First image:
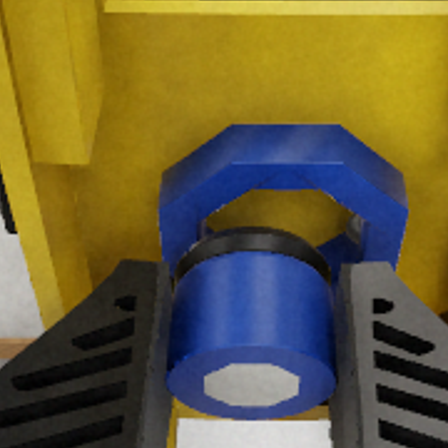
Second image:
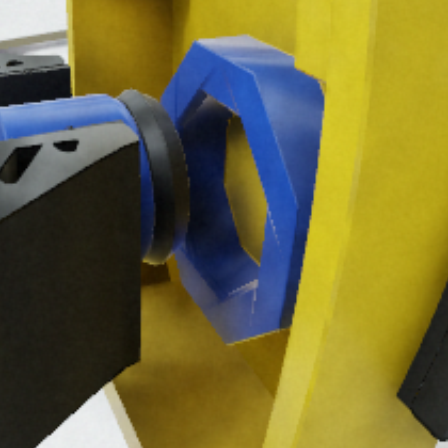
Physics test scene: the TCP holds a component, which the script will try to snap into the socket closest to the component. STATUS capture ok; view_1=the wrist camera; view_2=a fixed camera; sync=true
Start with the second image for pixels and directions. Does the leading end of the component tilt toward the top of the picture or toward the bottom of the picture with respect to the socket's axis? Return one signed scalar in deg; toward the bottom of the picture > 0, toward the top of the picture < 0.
-1.3

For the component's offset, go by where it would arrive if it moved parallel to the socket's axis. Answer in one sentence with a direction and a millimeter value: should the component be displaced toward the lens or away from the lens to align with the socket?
It should be displaced 2.6 mm toward the lens.

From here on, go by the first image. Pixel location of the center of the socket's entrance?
(281, 246)

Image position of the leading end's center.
(252, 266)

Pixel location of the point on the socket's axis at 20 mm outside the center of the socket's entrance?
(284, 360)

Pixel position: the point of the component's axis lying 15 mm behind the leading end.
(251, 356)

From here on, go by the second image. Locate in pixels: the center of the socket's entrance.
(212, 197)

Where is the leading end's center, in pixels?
(160, 174)

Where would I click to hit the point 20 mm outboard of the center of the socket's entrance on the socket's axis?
(55, 223)

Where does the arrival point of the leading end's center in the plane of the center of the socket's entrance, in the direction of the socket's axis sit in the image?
(199, 167)

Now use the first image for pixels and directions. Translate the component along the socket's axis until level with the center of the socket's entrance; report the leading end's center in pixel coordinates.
(252, 236)

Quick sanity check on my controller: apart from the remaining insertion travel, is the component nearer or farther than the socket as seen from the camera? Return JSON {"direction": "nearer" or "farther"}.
{"direction": "nearer"}

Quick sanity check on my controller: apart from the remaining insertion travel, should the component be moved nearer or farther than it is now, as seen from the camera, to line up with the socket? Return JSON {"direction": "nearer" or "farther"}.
{"direction": "farther"}
